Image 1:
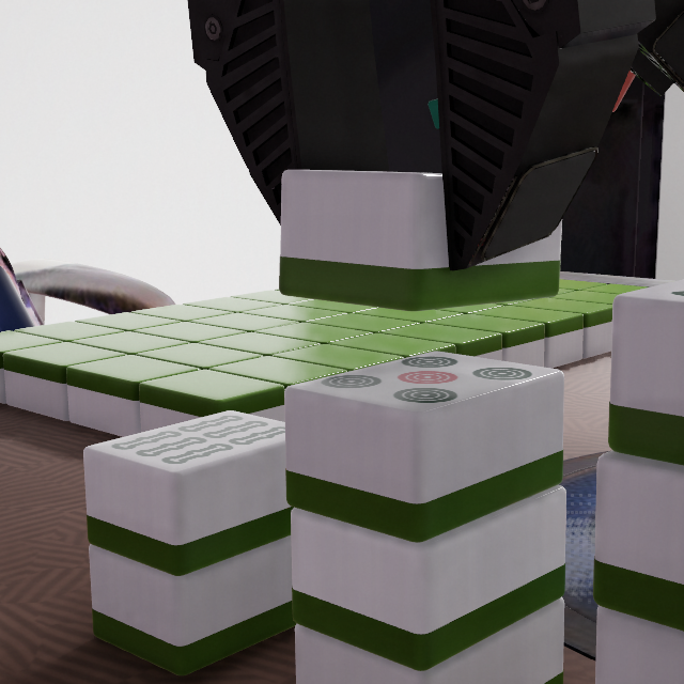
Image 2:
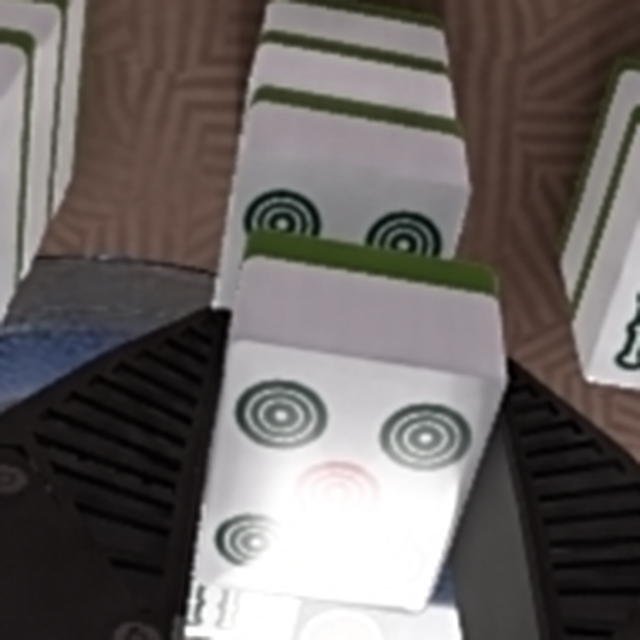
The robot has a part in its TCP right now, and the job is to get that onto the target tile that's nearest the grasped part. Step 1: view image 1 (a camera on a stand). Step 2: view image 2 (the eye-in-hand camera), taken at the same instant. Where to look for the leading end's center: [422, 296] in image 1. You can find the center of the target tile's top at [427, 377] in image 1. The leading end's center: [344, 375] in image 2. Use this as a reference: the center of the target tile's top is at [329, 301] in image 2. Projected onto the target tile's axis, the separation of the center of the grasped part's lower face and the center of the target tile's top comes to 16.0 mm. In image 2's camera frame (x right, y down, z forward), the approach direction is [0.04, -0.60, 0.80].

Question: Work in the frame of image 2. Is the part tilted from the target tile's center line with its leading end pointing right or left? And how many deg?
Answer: Right, 0.7°
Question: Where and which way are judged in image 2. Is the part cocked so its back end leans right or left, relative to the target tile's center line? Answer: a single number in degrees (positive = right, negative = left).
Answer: -0.7
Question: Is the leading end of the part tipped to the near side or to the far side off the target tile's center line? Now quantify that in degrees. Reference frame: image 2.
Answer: Near side, 3.5°
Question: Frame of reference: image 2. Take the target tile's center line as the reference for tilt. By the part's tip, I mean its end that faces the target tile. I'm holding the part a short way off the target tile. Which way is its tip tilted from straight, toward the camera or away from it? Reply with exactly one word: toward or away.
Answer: toward
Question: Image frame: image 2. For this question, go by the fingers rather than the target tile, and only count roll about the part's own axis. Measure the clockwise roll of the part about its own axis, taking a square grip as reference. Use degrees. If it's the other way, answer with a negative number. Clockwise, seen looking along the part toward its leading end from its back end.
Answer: -0.7
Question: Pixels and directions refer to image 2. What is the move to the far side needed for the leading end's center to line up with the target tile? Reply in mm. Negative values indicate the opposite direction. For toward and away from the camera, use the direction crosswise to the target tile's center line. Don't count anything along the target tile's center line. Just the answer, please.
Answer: -2.8
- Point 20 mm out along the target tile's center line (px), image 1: [427, 279]
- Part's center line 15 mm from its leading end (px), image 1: [424, 222]
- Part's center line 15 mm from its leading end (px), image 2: [340, 443]
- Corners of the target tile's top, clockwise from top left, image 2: [240, 145], [474, 187], [405, 435], [200, 402]
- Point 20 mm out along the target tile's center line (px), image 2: [324, 375]
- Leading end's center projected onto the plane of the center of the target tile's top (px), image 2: [346, 316]
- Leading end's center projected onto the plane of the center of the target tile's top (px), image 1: [422, 373]
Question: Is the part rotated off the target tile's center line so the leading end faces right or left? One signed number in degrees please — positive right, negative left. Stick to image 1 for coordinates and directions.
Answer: -2.4
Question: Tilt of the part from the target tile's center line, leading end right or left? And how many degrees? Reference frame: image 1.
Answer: Left, 2.4°
